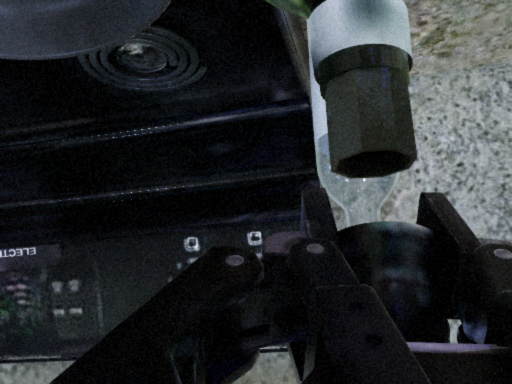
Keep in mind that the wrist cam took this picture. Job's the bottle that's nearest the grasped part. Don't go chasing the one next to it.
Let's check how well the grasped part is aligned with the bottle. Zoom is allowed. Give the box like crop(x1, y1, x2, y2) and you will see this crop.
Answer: crop(242, 100, 512, 370)
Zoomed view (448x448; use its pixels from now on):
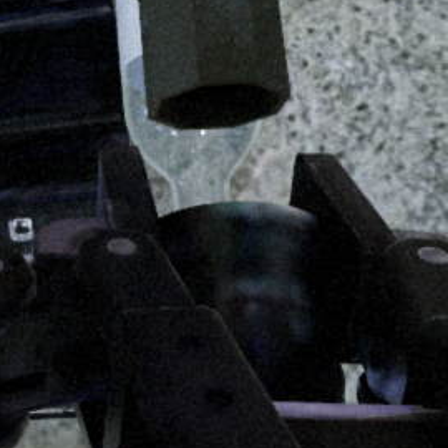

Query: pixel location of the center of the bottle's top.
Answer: [216, 107]

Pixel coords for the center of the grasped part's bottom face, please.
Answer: [229, 238]

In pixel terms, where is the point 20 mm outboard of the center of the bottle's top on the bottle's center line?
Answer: [228, 215]

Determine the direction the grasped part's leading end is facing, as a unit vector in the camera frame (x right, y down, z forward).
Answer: [0.02, -0.89, 0.46]

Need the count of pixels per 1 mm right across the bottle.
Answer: 5.7

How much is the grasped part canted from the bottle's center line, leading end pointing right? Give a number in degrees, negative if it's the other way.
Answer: +1

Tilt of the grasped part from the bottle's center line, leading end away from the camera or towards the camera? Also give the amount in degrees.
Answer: 10° away

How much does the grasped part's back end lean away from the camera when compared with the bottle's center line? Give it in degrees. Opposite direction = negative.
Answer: -10

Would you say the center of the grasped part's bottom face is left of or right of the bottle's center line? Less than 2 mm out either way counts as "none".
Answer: none

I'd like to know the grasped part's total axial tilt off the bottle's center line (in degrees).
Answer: 10
